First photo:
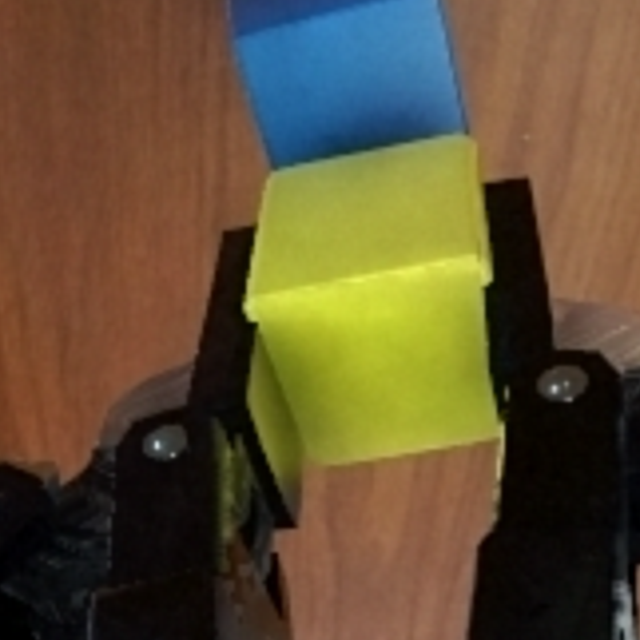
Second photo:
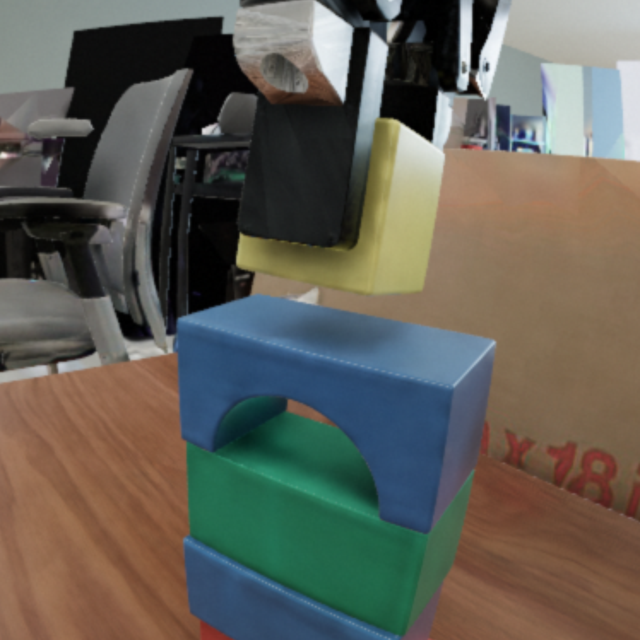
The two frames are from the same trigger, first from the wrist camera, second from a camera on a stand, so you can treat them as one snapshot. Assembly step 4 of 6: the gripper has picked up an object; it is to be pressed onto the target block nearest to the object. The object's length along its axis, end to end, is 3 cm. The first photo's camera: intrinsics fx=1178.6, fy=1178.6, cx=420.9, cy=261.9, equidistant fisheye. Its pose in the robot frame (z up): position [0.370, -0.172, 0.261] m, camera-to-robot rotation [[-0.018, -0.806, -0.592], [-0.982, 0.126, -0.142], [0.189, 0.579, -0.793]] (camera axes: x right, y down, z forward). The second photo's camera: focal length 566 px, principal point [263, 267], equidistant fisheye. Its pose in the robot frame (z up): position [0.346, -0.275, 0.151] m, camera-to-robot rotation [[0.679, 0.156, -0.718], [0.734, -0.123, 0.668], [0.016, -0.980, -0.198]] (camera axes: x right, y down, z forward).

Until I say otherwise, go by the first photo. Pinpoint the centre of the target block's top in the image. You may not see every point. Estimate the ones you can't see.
[382, 193]
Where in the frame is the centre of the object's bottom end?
[393, 233]
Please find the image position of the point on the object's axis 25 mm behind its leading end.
[391, 348]
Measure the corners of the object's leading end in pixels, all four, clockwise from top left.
[263, 169], [474, 124], [514, 293], [321, 330]
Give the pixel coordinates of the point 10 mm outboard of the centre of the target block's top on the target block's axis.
[393, 231]
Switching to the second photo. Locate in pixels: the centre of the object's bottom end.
[333, 281]
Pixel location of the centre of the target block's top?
[333, 329]
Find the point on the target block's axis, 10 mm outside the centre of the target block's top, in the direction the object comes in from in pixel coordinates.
[335, 280]
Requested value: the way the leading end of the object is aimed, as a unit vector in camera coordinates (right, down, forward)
[-0.15, 0.98, 0.08]
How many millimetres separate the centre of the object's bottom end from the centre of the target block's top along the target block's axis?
9.6 mm
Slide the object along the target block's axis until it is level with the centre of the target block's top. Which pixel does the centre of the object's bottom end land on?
[330, 328]
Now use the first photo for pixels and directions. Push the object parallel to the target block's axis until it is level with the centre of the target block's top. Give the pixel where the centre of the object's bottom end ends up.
[382, 196]
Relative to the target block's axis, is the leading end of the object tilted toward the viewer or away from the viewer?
Away
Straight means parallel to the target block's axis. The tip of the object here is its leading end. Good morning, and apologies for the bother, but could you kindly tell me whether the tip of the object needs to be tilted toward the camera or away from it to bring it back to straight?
Toward
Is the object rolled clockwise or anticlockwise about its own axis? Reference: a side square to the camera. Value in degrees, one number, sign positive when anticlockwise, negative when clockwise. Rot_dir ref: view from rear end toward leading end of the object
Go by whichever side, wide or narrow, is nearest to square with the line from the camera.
15
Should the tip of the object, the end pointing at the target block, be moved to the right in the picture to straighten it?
No
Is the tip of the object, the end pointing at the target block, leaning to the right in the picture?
Yes
